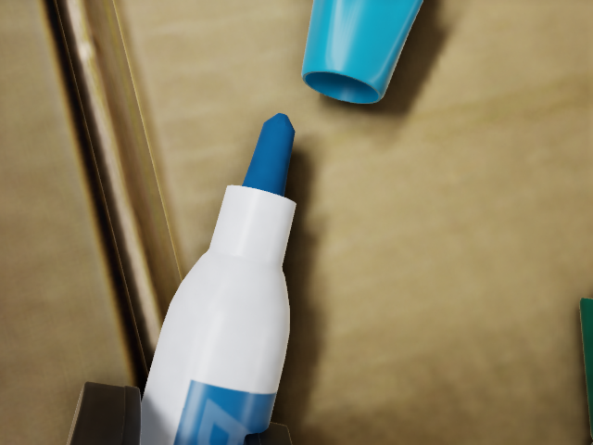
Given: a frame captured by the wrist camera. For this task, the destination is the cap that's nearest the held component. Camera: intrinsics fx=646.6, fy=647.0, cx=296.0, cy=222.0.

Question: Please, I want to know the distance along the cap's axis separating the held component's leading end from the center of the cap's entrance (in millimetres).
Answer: 6.4
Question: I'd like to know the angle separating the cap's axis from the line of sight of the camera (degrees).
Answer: 72
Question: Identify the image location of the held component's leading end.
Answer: x=282, y=114
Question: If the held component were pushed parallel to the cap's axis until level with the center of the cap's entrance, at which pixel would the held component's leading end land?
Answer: x=294, y=73
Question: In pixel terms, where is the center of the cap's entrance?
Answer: x=341, y=88
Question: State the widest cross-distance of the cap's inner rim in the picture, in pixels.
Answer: 76
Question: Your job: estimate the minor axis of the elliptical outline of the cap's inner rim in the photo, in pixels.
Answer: 24
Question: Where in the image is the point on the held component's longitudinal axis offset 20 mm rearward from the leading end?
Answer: x=247, y=250
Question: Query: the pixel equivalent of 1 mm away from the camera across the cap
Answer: 2.2
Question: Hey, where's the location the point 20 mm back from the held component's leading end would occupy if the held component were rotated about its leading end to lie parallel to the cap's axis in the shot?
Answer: x=244, y=249
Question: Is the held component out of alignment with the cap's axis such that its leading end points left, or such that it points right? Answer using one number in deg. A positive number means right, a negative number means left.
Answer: -1
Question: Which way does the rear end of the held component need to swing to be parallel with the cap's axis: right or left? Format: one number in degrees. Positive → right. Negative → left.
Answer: -1
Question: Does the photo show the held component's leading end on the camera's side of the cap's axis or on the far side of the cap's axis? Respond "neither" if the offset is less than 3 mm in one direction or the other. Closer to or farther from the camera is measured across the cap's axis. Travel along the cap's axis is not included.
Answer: neither
